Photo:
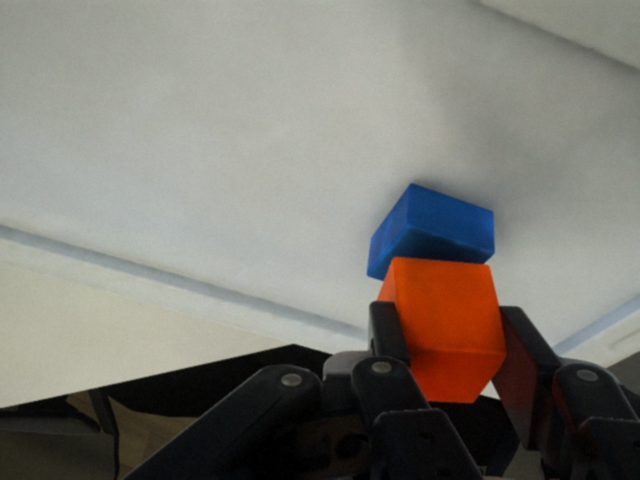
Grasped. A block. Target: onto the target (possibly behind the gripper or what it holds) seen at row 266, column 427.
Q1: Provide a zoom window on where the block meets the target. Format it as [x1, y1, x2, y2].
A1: [330, 150, 610, 430]
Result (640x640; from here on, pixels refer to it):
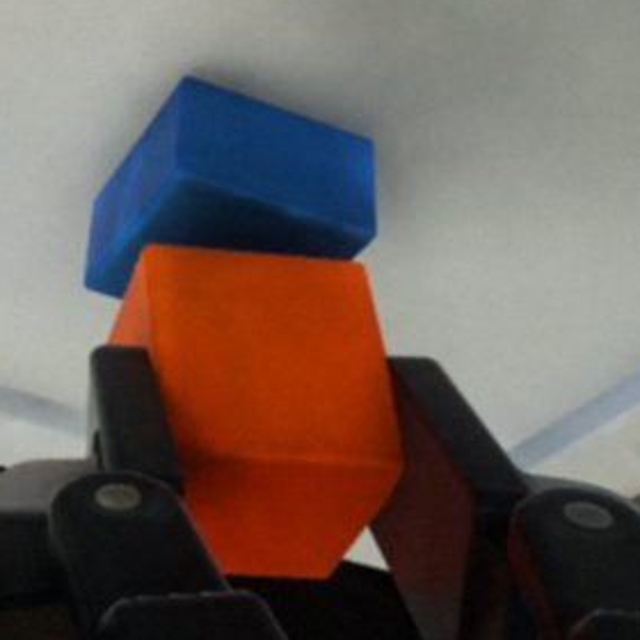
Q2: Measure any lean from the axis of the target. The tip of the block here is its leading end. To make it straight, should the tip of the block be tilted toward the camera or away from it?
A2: The tip should be tilted 4° toward the camera.
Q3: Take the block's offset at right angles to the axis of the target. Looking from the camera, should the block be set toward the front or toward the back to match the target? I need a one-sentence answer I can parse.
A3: It should be set toward the back.
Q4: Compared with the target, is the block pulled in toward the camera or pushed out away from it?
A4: Pulled in
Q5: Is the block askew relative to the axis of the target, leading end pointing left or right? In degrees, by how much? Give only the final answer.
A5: 9 deg left
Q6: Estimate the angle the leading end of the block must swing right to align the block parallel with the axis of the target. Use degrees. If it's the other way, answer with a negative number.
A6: 9
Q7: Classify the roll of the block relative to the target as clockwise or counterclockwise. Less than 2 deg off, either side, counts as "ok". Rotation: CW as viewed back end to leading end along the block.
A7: counterclockwise
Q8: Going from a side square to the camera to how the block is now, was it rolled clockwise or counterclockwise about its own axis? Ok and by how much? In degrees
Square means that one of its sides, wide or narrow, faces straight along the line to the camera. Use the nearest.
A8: 21 deg clockwise
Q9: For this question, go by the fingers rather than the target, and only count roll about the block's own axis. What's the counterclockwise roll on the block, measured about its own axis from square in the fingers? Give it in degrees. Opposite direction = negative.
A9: -8
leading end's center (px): (223, 317)
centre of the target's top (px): (223, 267)
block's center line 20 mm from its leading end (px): (243, 449)
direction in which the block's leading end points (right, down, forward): [-0.01, -0.76, 0.65]
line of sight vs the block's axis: 55 deg
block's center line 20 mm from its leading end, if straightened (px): (217, 454)
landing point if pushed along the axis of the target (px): (225, 253)
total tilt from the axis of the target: 10 deg
